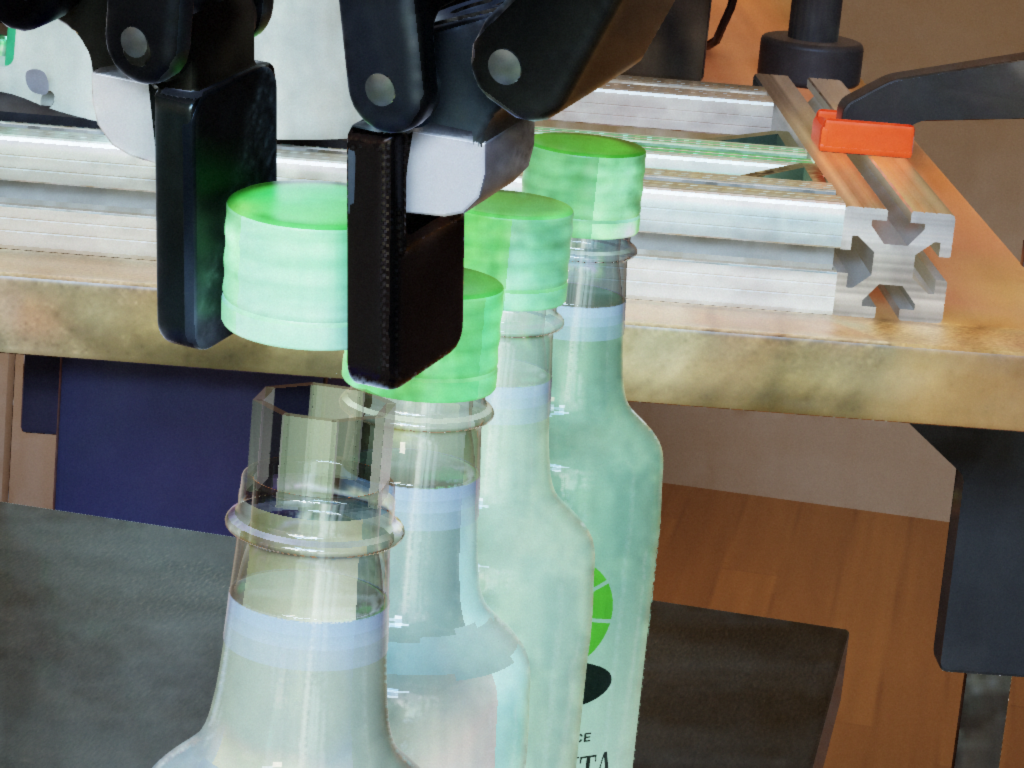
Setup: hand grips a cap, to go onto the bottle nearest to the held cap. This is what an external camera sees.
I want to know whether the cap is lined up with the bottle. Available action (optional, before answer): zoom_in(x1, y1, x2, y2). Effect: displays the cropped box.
zoom_in(70, 130, 440, 500)
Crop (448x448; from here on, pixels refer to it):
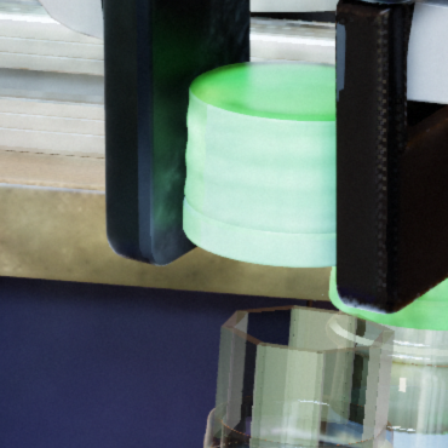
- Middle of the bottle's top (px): [308, 329]
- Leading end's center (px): [292, 233]
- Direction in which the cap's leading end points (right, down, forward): [-0.06, 0.95, 0.32]
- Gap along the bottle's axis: 0.0110 m
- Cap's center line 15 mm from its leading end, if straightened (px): [302, 108]
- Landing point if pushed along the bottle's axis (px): [285, 324]
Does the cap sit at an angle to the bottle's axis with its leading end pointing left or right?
Right
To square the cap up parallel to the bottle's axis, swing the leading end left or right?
Left
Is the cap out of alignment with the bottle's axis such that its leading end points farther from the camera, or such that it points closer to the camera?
Farther
